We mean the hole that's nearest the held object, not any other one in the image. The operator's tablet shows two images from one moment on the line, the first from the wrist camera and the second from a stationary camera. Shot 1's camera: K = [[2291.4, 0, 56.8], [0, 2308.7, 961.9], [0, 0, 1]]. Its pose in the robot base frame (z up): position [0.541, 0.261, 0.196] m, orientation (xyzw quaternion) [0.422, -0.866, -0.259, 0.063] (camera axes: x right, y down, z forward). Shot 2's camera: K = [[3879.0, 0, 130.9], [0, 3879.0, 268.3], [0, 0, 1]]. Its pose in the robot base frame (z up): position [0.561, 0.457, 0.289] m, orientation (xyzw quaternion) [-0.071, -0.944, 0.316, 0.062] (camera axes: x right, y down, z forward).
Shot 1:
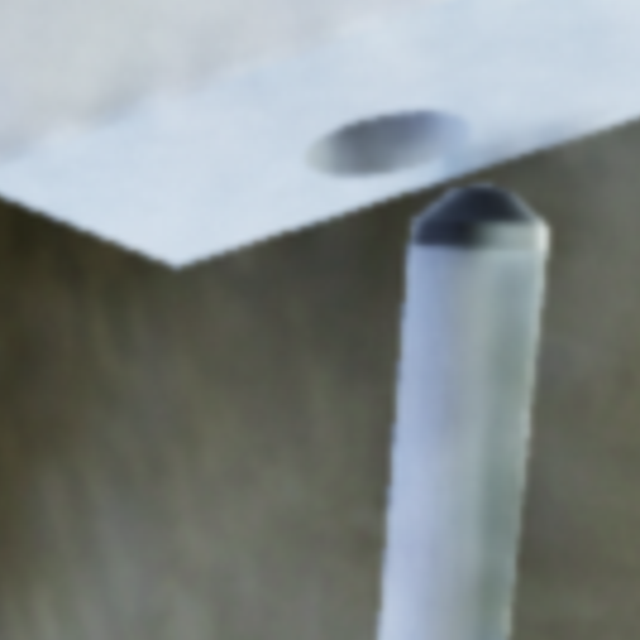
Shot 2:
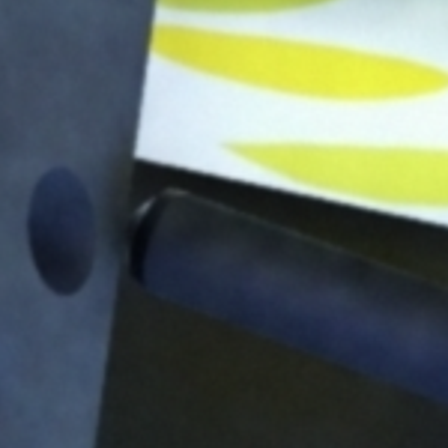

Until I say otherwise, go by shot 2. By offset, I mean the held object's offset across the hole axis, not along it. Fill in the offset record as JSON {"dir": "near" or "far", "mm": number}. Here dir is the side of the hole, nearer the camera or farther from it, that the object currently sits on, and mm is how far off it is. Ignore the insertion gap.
{"dir": "far", "mm": 8.0}

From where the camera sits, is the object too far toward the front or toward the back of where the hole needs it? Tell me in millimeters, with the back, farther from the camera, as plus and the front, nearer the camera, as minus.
+8.0 mm

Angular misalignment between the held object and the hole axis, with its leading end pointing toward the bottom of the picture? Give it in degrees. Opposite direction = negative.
-22

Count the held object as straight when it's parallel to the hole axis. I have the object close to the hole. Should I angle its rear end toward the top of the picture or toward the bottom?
Top

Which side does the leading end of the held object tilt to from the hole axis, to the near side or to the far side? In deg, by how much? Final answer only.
Near side, 5°
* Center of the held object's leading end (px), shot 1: (483, 183)
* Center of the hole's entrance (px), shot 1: (387, 145)
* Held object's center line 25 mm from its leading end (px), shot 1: (447, 585)
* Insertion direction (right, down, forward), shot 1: [-0.12, -0.99, 0.02]
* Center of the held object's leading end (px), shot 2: (130, 228)
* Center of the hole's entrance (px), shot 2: (62, 231)
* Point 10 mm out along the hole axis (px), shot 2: (173, 223)
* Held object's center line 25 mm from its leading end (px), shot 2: (410, 331)
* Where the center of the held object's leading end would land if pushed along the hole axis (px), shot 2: (115, 229)
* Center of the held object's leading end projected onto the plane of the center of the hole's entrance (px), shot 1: (480, 160)
